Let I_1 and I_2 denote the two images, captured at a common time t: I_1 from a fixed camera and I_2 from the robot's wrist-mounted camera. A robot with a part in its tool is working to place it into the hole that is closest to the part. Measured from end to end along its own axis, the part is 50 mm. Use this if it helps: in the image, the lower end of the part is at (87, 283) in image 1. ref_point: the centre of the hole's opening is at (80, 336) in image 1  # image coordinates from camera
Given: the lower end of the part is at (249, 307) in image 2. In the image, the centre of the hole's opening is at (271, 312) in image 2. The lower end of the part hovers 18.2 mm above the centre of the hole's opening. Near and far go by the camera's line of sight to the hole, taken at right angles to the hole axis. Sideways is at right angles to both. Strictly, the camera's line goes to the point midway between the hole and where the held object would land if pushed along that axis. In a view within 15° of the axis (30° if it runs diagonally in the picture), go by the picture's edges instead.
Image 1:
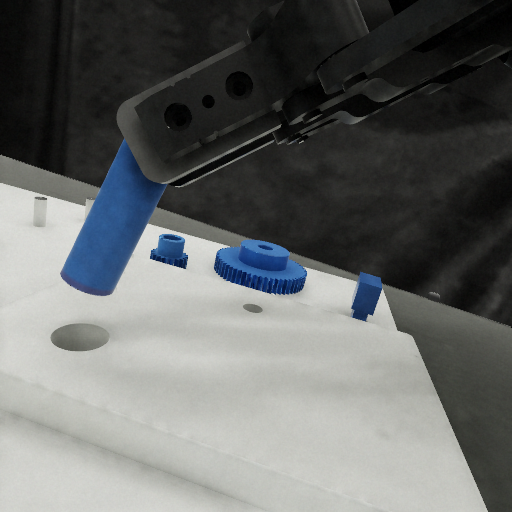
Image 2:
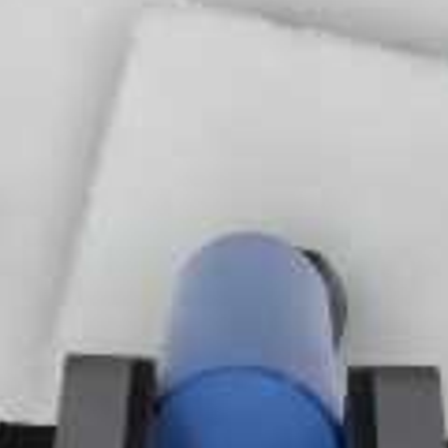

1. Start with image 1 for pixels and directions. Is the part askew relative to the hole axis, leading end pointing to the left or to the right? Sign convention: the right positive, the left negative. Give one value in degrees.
-18.0
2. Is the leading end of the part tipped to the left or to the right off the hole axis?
left
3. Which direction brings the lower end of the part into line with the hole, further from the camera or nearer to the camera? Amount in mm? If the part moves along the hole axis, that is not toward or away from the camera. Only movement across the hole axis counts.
0.1 mm nearer
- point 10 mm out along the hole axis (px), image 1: (83, 307)
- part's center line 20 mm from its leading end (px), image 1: (115, 225)
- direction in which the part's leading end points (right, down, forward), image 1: [-0.48, 0.87, 0.11]
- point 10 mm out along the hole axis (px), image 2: (258, 308)
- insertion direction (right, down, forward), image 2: [0.08, 0.27, 0.96]
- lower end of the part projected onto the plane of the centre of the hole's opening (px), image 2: (273, 313)
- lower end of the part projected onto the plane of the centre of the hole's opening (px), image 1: (81, 335)
